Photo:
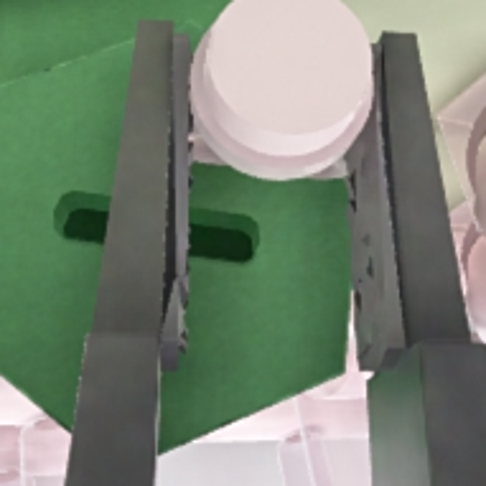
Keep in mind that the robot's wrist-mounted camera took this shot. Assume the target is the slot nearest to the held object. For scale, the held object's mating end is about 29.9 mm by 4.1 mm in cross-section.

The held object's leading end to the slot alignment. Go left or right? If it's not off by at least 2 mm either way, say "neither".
left
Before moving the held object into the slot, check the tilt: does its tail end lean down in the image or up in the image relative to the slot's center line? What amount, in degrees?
1° up
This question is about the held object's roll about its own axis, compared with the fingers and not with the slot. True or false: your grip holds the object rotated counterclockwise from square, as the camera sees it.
False
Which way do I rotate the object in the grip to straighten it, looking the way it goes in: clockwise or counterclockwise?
counterclockwise
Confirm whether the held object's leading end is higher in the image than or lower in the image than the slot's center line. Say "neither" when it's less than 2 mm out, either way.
higher
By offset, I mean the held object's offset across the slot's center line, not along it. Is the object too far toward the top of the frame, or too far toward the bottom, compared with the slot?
Too far toward the top
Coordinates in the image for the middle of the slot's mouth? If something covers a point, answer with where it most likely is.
[157, 226]
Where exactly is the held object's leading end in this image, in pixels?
[255, 161]
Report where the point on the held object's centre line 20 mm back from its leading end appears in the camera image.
[270, 116]
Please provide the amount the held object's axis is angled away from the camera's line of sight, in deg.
18
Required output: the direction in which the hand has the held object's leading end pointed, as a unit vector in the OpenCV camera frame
[-0.07, 0.32, 0.94]
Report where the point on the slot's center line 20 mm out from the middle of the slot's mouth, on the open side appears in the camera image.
[154, 196]
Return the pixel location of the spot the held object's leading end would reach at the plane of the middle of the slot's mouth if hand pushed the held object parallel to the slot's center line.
[250, 177]
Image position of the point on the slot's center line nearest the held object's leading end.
[156, 213]
